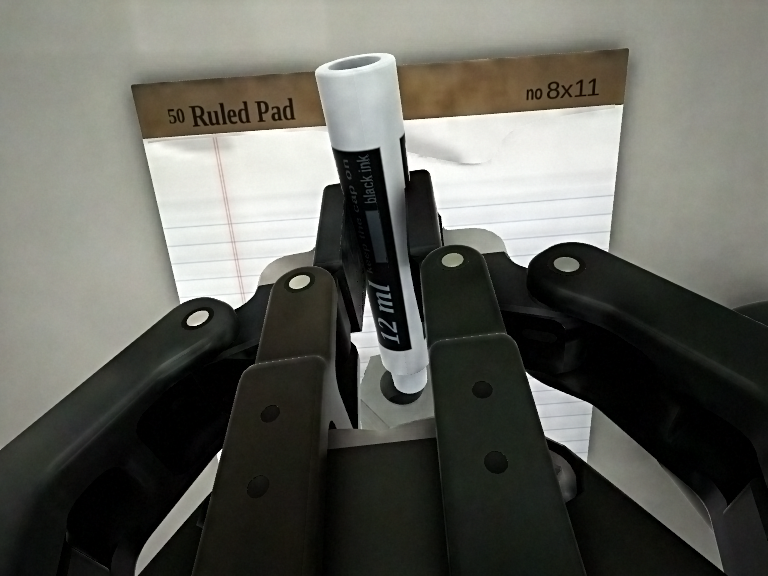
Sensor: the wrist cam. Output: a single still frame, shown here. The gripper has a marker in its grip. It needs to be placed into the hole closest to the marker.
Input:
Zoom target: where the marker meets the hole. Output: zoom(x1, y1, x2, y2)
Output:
zoom(290, 220, 540, 470)
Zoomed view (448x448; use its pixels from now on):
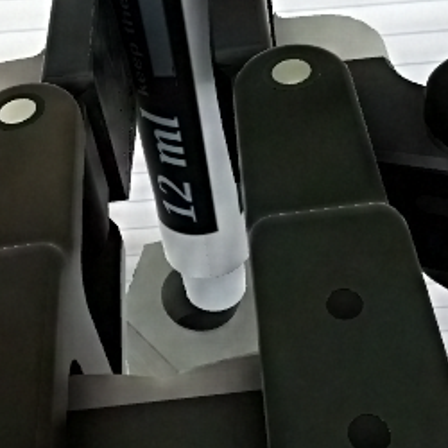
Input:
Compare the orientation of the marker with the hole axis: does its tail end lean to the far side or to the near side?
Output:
far side
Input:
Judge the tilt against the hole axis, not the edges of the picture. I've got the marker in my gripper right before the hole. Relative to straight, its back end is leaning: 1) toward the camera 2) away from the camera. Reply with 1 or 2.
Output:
2
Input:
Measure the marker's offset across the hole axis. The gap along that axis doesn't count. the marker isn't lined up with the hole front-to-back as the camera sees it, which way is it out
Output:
forward, toward the camera
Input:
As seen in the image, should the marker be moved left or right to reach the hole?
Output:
Left
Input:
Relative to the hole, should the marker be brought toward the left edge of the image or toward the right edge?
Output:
It should be brought toward the left edge.
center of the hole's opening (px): (200,294)
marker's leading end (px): (215,286)
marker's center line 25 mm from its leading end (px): (200,196)
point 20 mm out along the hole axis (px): (200,247)
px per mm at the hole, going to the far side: 3.9
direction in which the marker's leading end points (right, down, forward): [0.15, 0.78, 0.61]
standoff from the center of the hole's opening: 21 mm
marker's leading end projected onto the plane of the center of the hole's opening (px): (214,333)
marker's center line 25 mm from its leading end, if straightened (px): (217,217)
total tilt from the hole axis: 13.2°
